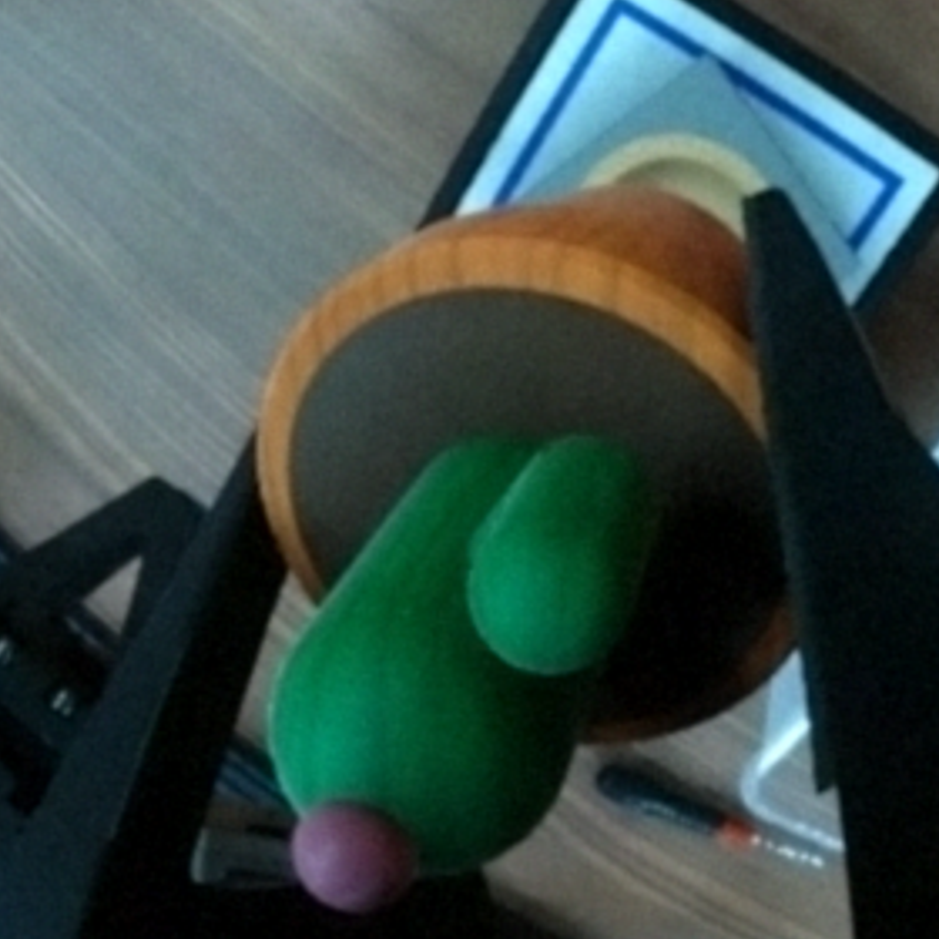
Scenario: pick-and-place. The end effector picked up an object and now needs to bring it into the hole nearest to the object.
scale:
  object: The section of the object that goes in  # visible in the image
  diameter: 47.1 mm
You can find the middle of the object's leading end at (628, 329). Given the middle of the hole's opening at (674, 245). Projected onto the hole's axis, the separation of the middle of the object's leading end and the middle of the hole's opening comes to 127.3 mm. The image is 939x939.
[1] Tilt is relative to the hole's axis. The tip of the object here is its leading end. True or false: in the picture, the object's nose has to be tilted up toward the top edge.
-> False
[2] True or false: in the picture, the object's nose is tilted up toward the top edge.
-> True
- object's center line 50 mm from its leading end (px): (537, 505)
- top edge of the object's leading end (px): (627, 182)
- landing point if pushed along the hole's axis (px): (685, 199)
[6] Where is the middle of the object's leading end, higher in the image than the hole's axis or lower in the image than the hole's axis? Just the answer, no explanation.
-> higher
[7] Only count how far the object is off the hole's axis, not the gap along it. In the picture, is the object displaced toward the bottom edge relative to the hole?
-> No
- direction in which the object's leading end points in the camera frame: [0.20, -0.31, 0.93]
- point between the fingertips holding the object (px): (527, 321)
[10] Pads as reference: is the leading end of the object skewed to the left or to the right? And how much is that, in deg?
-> 0 deg
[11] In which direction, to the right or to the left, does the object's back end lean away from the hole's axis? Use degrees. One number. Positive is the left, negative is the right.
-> 3
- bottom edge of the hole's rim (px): (672, 330)
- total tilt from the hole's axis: 5 deg
